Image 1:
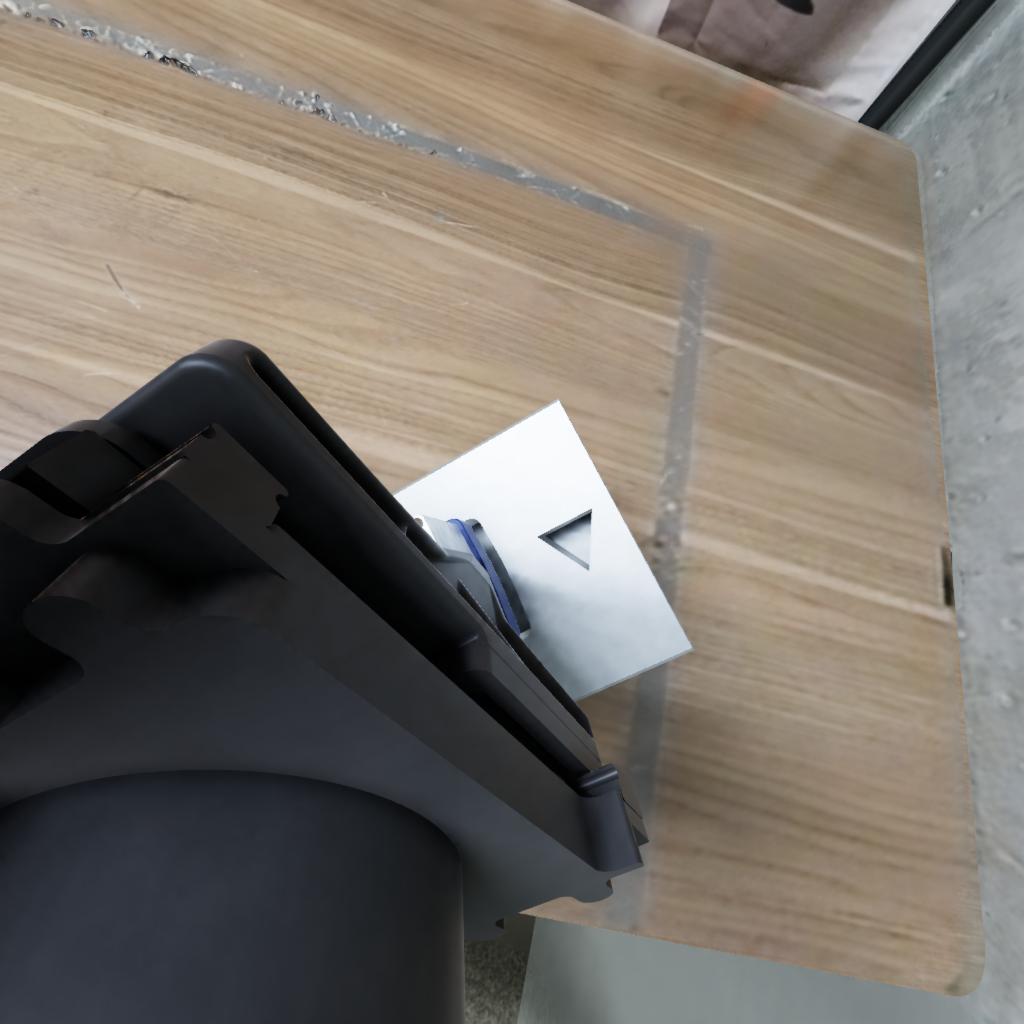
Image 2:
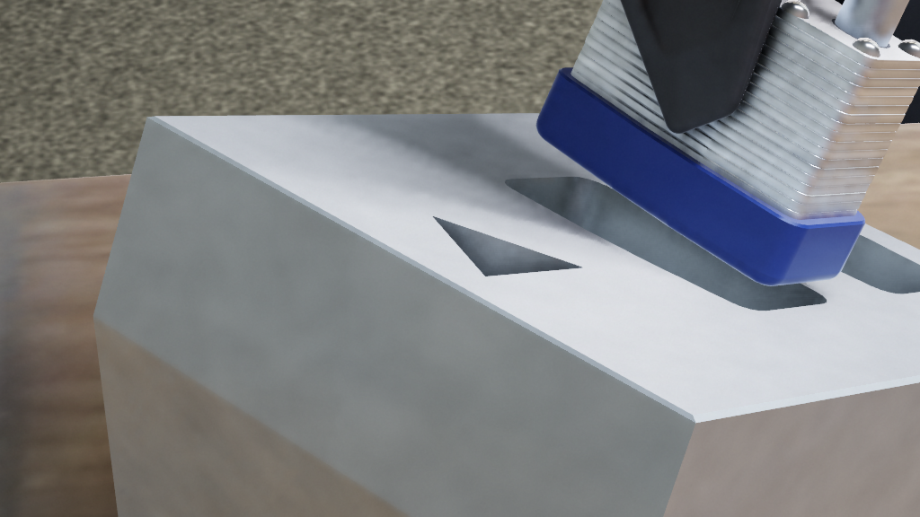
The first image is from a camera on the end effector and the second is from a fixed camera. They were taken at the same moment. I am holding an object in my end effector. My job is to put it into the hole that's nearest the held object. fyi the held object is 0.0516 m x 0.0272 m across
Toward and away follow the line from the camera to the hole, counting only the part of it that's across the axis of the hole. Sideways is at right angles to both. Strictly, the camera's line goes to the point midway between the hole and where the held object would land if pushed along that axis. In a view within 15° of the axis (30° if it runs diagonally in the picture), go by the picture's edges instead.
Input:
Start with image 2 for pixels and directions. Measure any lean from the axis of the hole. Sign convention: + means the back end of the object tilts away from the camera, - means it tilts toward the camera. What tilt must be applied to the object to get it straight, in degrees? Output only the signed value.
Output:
+3

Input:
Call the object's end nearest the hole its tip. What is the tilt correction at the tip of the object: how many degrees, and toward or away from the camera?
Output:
3° toward the camera

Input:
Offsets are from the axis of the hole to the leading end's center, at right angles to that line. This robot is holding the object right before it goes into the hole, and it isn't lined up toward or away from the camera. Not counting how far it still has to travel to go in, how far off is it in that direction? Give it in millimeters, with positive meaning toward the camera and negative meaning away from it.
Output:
-1.4 mm

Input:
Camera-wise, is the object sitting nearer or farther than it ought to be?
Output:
farther

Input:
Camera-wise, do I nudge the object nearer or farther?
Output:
nearer

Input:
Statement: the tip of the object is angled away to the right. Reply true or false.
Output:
false

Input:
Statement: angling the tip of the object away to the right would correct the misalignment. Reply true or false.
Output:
true

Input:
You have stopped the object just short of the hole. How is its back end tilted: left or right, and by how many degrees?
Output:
Right, 6°

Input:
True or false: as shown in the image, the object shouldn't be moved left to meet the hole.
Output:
False
